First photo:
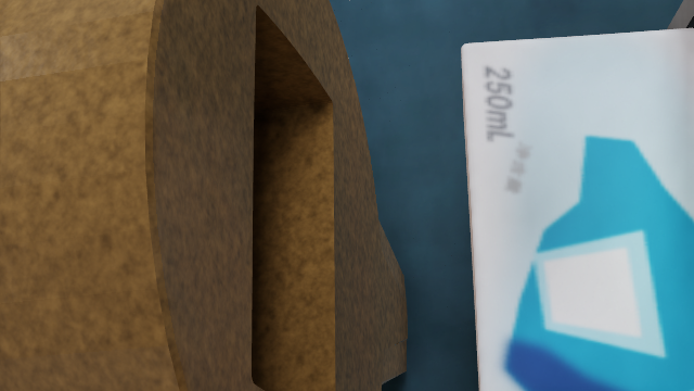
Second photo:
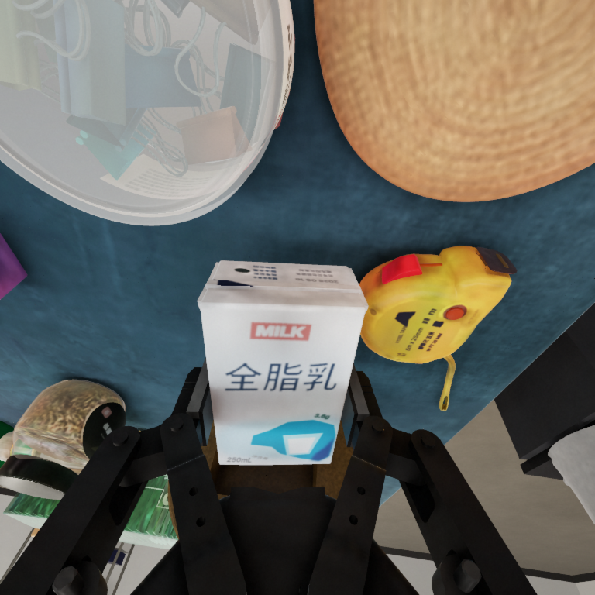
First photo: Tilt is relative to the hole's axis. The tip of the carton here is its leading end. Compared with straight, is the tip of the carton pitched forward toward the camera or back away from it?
The tip is pitched forward toward the camera.
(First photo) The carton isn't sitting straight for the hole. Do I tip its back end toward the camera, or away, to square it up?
Toward
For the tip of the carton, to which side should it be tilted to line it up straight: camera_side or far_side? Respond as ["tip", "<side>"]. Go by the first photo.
["tip", "far_side"]
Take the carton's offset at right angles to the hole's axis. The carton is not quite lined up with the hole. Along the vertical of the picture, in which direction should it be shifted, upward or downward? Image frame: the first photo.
Upward
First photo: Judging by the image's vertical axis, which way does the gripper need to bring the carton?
Up
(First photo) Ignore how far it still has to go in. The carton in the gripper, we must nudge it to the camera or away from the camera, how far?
To the camera, 3.2 mm.
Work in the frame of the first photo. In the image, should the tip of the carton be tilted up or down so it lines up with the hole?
down
